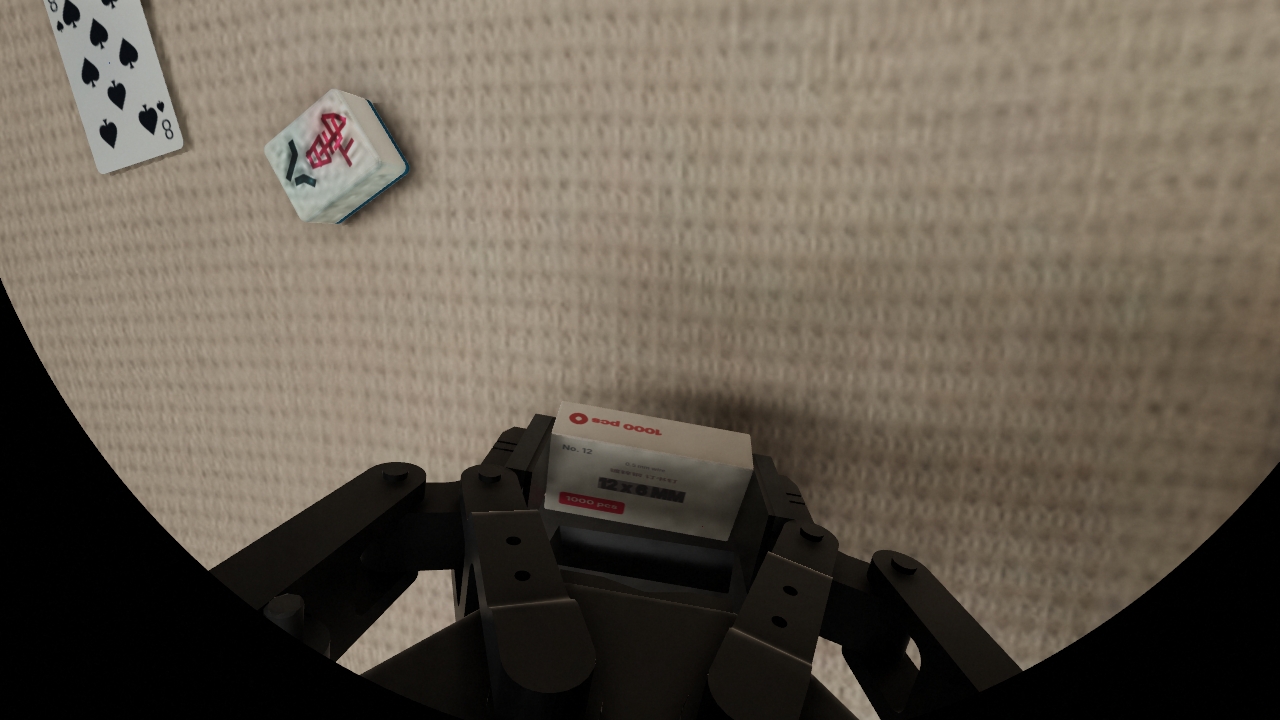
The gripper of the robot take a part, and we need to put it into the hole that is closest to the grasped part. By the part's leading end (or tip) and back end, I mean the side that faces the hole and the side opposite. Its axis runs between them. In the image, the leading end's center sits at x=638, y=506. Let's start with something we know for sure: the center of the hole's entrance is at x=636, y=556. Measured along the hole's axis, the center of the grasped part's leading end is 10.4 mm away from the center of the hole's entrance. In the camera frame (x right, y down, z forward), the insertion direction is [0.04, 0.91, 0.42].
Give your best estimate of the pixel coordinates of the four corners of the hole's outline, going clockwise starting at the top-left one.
x=558, y=525, x=735, y=552, x=728, y=593, x=538, y=561
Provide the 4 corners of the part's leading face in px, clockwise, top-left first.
x=554, y=473, x=726, y=504, x=727, y=542, x=543, y=509
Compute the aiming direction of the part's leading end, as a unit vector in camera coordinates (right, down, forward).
[-0.15, 0.82, 0.55]
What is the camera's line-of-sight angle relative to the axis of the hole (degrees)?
47°
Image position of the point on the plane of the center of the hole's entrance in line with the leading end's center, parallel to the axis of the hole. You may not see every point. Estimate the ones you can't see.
x=639, y=533
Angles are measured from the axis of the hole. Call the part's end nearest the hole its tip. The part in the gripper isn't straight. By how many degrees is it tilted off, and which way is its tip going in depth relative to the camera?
10°, tip away from the camera
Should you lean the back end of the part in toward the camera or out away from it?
away
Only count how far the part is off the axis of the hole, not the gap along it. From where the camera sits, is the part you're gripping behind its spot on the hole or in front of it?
Behind
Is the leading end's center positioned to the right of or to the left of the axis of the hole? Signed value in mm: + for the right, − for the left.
1.3
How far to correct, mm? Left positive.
1.3 mm
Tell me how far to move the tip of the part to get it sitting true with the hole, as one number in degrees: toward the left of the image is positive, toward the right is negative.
-11°
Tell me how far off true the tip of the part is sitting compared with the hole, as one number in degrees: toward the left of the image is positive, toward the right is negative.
11°
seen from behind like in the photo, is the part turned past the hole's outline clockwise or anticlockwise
anticlockwise
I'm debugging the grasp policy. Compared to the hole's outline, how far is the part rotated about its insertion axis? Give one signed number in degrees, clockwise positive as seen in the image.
-10°
